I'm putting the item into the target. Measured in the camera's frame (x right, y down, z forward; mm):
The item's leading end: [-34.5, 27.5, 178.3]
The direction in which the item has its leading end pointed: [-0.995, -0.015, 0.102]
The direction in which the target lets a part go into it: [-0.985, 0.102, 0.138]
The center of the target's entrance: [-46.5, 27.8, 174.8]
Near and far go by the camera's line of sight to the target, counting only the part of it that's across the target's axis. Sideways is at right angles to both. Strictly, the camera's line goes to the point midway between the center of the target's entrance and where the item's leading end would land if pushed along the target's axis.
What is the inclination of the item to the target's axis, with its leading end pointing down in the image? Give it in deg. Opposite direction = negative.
-6
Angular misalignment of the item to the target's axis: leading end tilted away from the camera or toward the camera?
toward
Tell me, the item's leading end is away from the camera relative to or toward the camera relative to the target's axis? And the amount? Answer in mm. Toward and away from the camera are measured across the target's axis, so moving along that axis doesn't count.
away, 5.2 mm
